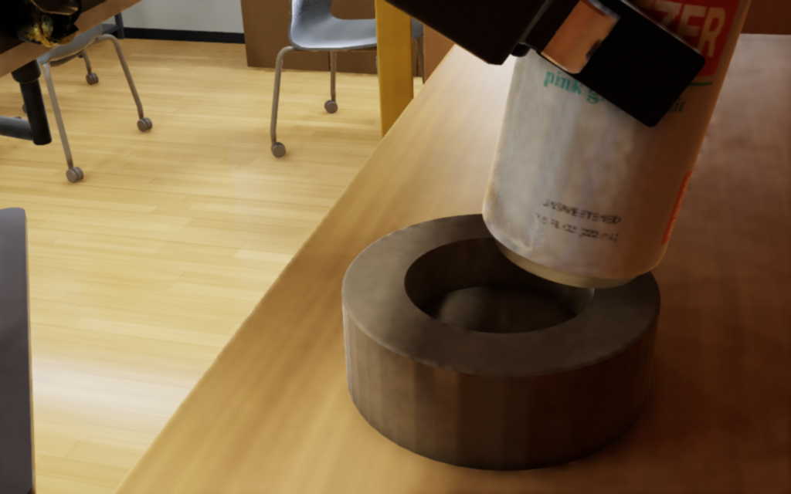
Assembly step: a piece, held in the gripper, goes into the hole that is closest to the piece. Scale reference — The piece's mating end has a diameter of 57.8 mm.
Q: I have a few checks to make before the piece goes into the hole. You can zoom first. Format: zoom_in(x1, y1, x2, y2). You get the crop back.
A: zoom_in(290, 0, 780, 490)
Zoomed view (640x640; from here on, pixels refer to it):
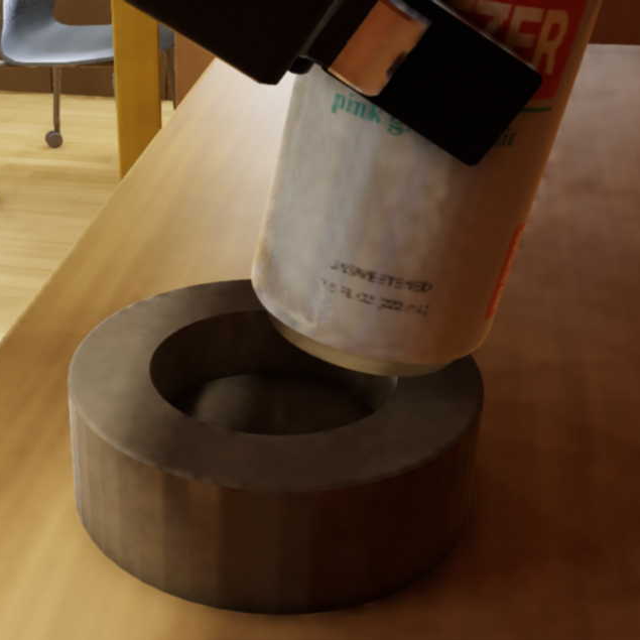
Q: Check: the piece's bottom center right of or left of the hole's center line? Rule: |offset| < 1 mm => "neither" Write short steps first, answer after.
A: Bottom at [359, 328], hole at [272, 366]
Gap along the axis ≈ 9.9 mm
Pushed straight in, it lands at [357, 363]
Its miss has a component of 84.9 px right
Scale that way ≈ 4.08 px/mm
Offset = 84.9 / 4.08 = 20.8 mm
Final answer: right
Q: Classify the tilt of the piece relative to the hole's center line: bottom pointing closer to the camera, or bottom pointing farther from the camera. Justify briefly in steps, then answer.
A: If it were straight, the piece would be seen about 62° from end-on
It's seen about 65° from end-on
Its tail end leans 65 - 62 = 3° farther from the camera, so its bottom points closer to the camera
Final answer: closer
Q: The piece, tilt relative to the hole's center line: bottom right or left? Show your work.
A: Bottom at [359, 328]
50 mm back along its center line: [414, 134]
If it were straight, that would be at [374, 132]
The difference has a component of 40.8 px right
At about 4.56 px/mm, that's 40.8 / 4.56 = 8.9 mm
Its tail end leans asin(8.9 / 50) = 10° that way, so its bottom points left
Final answer: left
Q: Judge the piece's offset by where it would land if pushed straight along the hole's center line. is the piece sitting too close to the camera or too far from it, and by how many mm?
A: too far from the camera, 3.9 mm
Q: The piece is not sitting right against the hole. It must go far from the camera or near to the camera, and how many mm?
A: Near to the camera, by 3.9 mm.
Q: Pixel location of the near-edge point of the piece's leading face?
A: [361, 375]
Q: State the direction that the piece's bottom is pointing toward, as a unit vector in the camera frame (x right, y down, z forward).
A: [-0.16, 0.87, 0.46]
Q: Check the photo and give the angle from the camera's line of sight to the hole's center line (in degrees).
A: 60°
